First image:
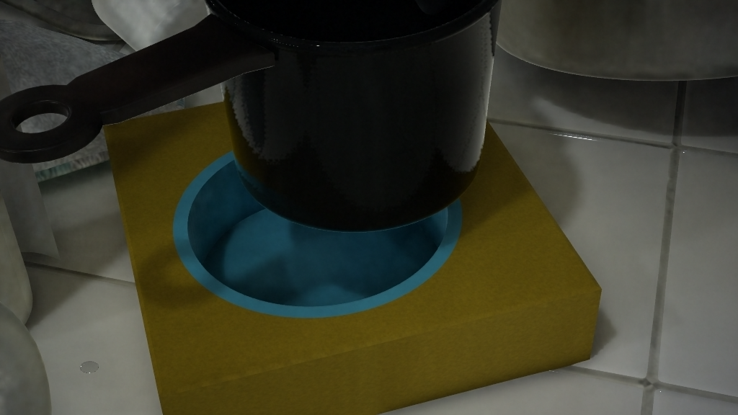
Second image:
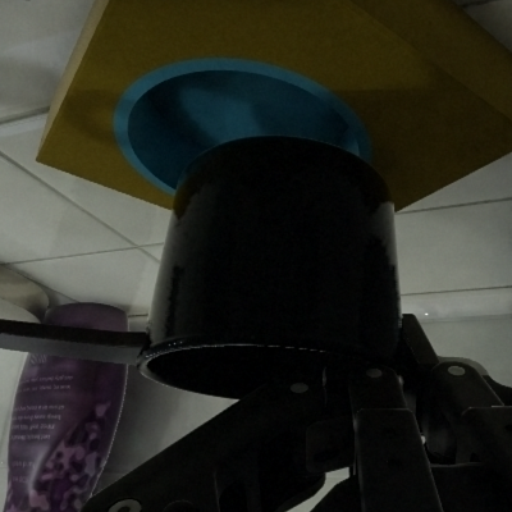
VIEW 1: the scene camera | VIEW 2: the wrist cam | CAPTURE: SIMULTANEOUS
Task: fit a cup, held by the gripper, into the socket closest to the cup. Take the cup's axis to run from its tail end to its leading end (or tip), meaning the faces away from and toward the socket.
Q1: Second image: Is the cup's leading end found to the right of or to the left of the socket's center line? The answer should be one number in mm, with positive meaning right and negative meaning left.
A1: 14.8

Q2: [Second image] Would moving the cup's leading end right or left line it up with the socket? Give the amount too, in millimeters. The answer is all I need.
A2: Left, 14.8 mm

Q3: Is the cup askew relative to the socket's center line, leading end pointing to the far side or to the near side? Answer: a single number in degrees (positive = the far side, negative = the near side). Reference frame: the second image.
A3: 0.8

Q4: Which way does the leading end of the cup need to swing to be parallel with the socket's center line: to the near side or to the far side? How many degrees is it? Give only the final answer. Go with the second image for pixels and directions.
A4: Near side, 0.8°

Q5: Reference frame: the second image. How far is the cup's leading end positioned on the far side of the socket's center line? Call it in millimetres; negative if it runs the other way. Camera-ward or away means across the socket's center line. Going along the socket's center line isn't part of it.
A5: 2.7

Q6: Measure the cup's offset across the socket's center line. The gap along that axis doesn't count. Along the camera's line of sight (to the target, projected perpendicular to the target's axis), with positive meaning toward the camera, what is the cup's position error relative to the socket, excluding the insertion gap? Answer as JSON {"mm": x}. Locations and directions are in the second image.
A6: {"mm": -2.7}
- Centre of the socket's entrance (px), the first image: (318, 213)
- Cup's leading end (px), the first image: (359, 159)
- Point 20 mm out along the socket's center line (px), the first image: (314, 159)
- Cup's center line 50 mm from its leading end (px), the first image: (353, 5)
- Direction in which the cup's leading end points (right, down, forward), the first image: [0.02, 0.77, 0.64]
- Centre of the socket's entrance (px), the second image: (245, 155)
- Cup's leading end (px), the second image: (286, 198)
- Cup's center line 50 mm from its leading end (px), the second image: (276, 342)
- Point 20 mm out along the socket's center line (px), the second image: (239, 208)
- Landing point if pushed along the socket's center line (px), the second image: (289, 165)
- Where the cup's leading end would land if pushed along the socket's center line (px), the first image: (360, 193)
